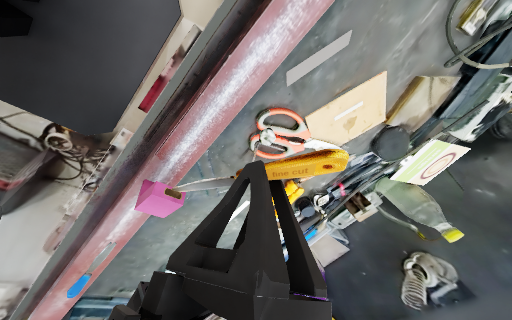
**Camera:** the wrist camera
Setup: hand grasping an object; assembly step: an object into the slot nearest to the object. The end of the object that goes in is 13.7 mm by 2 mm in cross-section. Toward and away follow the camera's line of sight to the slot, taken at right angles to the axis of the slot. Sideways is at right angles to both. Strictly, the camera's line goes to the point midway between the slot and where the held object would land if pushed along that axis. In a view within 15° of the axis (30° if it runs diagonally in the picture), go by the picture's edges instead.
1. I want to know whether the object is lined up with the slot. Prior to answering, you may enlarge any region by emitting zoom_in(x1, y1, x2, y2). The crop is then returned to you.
zoom_in(120, 140, 220, 240)
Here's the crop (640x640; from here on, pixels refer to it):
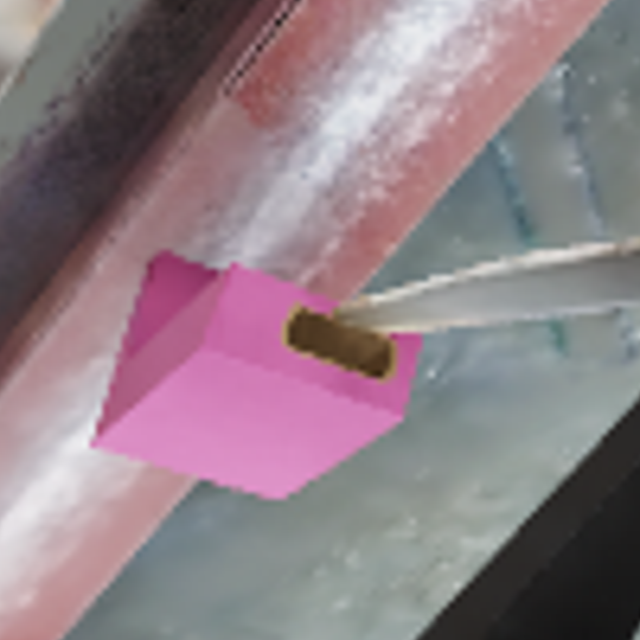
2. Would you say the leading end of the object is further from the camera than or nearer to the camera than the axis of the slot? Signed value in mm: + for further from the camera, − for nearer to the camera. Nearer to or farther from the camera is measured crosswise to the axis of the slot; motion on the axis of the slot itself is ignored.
+2
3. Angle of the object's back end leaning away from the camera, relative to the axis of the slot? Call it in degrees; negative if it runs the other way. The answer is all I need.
-10.4
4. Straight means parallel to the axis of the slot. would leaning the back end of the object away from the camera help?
yes
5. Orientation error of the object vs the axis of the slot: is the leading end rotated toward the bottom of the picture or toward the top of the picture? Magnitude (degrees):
14.3 deg up
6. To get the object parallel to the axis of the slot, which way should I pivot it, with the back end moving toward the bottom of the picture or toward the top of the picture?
Up
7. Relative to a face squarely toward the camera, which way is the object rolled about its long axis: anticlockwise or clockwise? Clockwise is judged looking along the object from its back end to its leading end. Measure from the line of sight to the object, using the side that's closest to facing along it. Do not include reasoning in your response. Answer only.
Clockwise
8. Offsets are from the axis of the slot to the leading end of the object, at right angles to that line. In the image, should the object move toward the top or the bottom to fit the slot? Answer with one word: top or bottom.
bottom
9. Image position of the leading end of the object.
(344, 320)
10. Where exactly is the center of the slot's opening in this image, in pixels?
(341, 344)
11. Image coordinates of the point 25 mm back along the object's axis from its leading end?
(418, 308)
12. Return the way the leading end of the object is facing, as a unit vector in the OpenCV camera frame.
[-0.77, 0.18, 0.61]
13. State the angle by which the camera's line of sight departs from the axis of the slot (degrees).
33.6
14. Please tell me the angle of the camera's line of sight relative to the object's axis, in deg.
27.5
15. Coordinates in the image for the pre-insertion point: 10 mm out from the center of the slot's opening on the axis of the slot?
(368, 323)
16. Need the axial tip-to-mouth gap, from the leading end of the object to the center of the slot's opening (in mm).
3
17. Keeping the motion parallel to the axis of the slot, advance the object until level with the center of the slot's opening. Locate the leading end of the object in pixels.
(337, 326)
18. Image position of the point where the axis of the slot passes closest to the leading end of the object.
(348, 339)
